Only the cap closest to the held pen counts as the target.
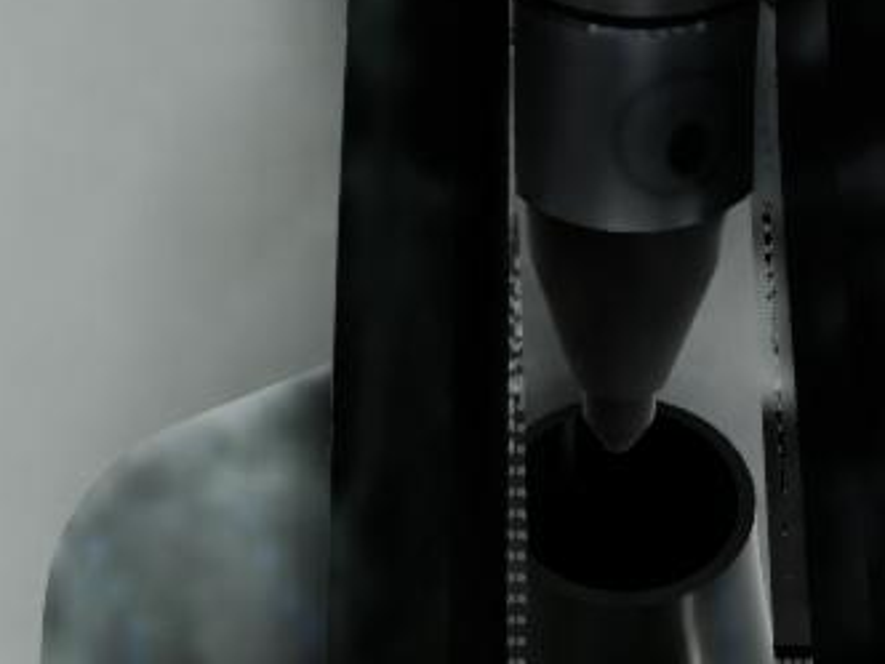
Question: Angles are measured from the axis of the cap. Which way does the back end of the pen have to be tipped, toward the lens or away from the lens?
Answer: Away from the lens

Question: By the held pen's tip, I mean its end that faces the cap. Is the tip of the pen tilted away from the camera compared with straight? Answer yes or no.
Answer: yes

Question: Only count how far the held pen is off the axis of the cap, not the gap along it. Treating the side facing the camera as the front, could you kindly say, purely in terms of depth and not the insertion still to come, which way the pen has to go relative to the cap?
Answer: Toward the back

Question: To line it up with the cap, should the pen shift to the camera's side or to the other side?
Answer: the other side

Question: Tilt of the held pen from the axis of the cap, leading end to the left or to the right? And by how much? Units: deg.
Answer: 1.0° left

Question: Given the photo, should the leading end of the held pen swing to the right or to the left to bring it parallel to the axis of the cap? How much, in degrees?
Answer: 1.0° right

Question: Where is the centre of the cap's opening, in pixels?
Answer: (622, 496)

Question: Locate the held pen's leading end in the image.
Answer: (617, 444)

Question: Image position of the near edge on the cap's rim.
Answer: (621, 593)

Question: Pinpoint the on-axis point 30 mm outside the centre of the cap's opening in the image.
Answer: (628, 95)

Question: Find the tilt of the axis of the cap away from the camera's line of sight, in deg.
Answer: 41.8

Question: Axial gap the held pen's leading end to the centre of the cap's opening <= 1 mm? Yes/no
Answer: No

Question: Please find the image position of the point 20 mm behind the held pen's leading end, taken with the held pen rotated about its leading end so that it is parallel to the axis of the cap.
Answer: (620, 171)

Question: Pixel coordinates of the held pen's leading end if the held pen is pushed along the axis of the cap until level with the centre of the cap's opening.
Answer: (616, 531)
